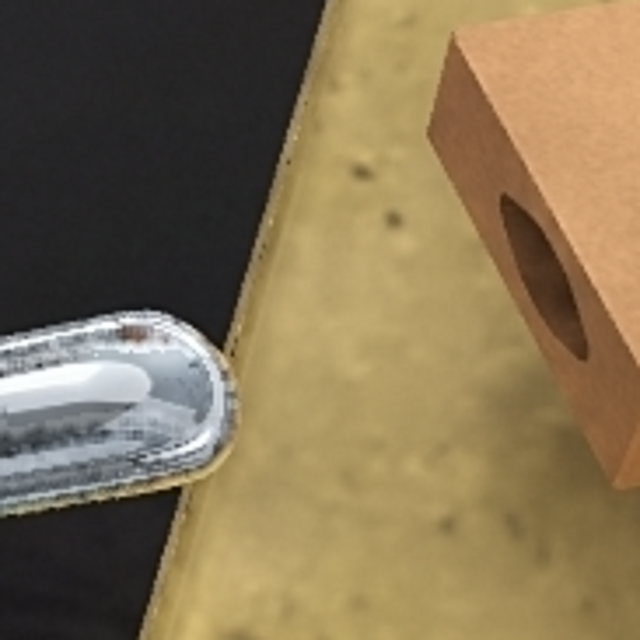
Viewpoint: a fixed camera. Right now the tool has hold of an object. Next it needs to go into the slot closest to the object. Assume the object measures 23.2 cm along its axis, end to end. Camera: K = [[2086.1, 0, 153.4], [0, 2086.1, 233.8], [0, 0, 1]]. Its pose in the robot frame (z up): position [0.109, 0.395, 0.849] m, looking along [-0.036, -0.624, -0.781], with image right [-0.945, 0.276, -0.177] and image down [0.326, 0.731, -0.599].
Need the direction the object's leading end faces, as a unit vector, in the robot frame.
[-0.96, -0.01, -0.26]

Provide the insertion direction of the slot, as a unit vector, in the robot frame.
[-0.97, -0.01, -0.26]

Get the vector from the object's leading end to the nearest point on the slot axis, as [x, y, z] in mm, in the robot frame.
[-1.8, -0.3, 6.7]

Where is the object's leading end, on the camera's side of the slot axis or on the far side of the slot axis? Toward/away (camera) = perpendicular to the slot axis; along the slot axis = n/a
Far side

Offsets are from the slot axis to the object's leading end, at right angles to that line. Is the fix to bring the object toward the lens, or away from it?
Toward the lens, 5 mm.

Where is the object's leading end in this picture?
[235, 379]

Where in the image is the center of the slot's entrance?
[542, 275]

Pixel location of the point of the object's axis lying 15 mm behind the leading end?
[88, 408]

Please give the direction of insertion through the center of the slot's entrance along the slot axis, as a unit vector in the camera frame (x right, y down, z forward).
[0.95, -0.17, 0.24]

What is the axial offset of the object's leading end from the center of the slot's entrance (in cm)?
3.2 cm

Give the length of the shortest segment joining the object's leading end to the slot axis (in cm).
0.7 cm
